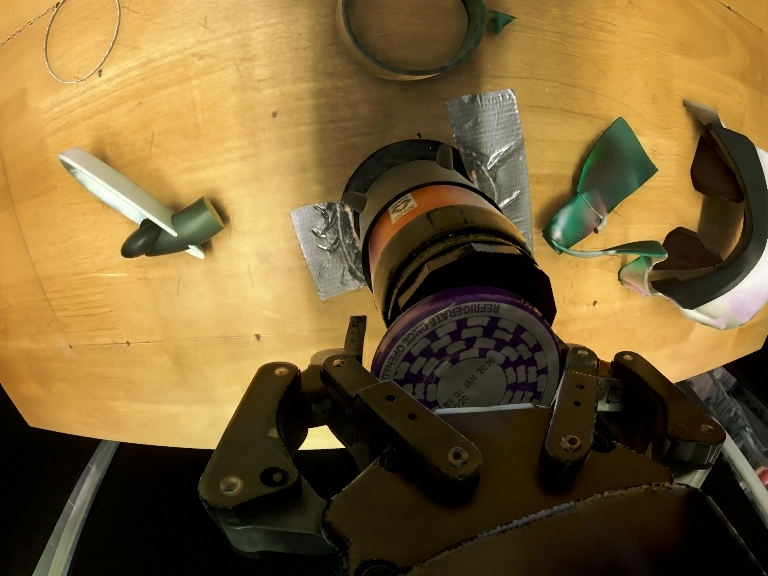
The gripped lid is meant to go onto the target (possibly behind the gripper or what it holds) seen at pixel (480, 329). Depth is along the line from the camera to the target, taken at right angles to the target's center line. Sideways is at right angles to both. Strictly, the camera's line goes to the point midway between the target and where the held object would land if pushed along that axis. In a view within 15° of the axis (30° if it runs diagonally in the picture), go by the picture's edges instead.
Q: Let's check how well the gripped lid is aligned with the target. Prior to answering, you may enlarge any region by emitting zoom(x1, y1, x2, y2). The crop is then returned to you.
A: zoom(320, 170, 690, 540)
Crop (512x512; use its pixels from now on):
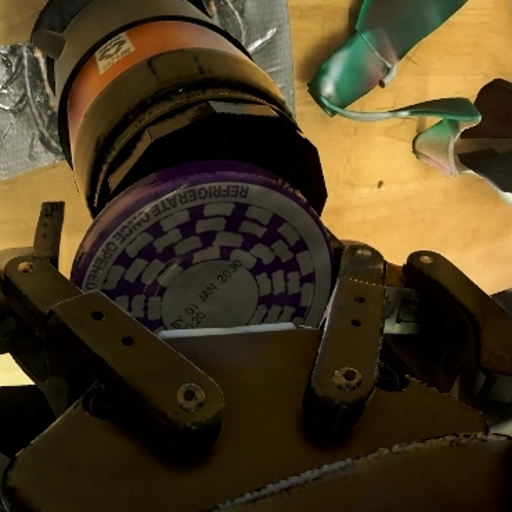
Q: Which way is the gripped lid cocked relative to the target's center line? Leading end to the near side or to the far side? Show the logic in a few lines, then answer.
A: If it were straight, the gripped lid would be seen about 45° from end-on
It's seen about 34° from end-on
Its tail end leans 45 - 34 = 11° to the near side, so its leading end points to the far side
=> far side
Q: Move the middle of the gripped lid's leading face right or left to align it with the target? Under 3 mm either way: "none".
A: right
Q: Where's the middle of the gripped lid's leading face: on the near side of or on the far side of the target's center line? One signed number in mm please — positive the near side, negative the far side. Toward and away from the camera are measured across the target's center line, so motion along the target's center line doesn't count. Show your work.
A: Leading end at (203, 287), target at (222, 221)
Gap along the axis ≈ 9.0 mm
Pushed straight on, it lands at (194, 264)
Its miss has a component of 28.0 px to the far side
Scale that way ≈ 2.9 px/mm
Offset = 28.0 / 2.9 = 9.7 mm
=> -9.7
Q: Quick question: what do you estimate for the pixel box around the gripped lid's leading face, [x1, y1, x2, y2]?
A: [69, 159, 324, 386]
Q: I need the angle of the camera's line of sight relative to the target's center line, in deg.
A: 39 deg
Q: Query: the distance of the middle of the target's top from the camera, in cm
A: 12.8 cm
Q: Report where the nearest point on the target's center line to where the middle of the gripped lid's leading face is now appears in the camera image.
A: (233, 242)
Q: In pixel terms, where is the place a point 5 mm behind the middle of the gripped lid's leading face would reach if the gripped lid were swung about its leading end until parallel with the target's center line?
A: (208, 300)
